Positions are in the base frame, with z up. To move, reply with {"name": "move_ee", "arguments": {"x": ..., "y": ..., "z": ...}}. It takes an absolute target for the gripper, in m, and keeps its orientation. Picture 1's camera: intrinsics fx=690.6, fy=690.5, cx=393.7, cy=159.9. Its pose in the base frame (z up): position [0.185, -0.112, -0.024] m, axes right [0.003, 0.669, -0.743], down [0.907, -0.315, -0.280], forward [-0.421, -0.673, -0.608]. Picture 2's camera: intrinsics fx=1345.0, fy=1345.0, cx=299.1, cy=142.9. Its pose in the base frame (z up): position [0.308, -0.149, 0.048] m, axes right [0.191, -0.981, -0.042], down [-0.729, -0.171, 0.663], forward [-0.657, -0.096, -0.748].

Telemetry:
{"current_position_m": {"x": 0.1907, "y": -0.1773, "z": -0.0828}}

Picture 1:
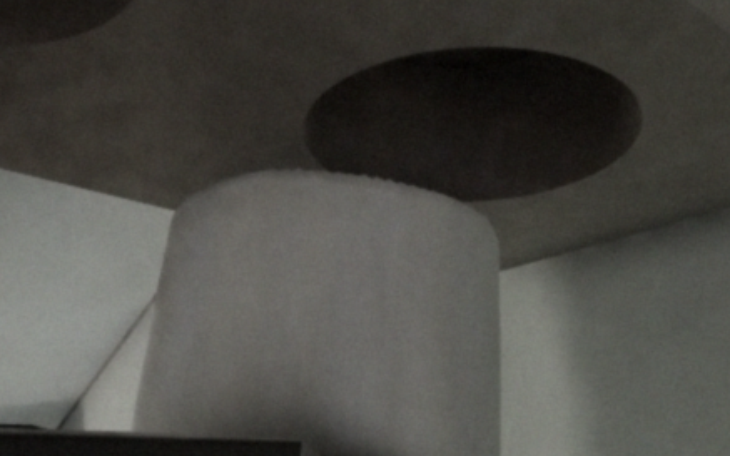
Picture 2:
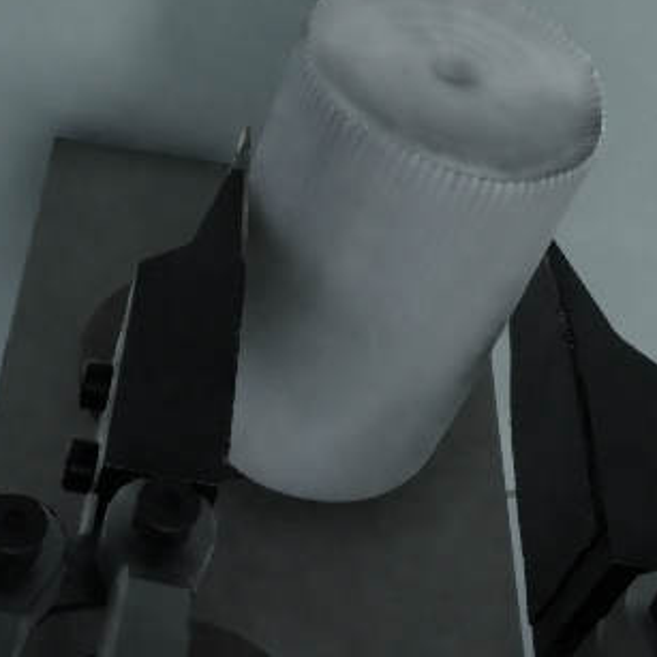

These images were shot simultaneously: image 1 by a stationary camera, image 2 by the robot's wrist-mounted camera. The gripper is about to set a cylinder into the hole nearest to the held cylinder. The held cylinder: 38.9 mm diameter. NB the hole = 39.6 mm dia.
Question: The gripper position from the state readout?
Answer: {"x": 0.1907, "y": -0.1773, "z": -0.0828}
